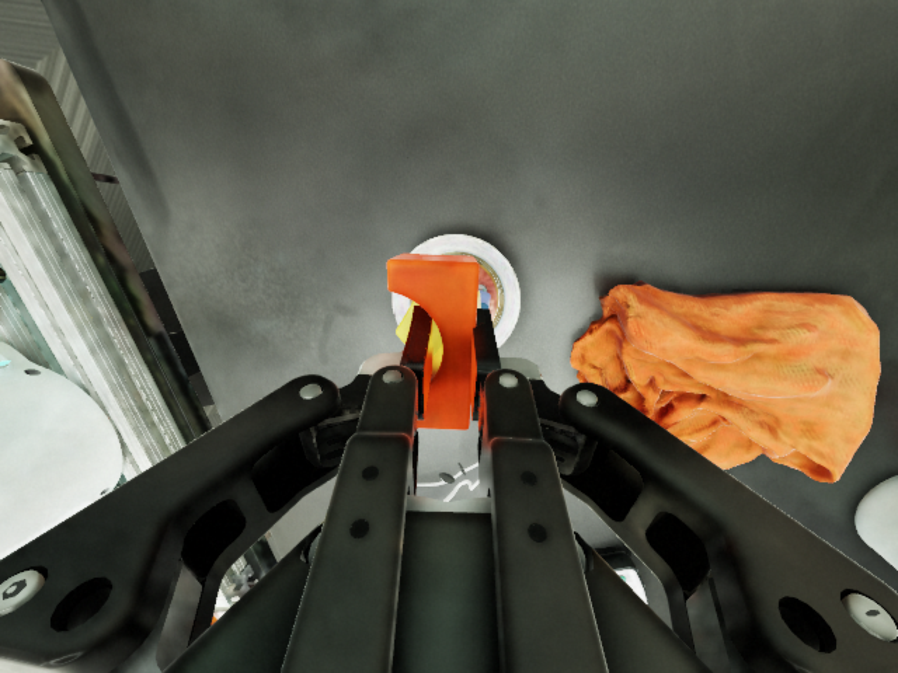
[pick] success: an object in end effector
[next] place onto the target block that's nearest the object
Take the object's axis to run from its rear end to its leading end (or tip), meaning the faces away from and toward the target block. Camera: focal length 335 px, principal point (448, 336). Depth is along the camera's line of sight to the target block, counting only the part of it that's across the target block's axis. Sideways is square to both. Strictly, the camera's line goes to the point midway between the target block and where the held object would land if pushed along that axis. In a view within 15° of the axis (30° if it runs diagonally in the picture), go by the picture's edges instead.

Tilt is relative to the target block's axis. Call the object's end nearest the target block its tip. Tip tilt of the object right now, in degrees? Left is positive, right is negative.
+6.1°

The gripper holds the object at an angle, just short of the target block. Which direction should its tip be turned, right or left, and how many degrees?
Right, 6.1 degrees

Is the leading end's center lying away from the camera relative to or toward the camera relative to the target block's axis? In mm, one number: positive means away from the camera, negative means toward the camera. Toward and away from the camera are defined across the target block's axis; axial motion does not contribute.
-5.3

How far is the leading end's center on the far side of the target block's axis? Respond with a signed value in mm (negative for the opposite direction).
-5.3

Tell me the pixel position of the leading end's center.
(435, 328)

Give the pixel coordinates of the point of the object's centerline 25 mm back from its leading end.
(431, 347)

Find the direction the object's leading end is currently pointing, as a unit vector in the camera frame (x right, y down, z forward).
[0.02, -0.30, 0.95]

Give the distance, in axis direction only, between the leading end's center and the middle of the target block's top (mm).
14.1 mm

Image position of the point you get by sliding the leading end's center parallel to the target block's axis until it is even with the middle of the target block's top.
(440, 320)

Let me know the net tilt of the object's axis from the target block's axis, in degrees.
6.6 deg
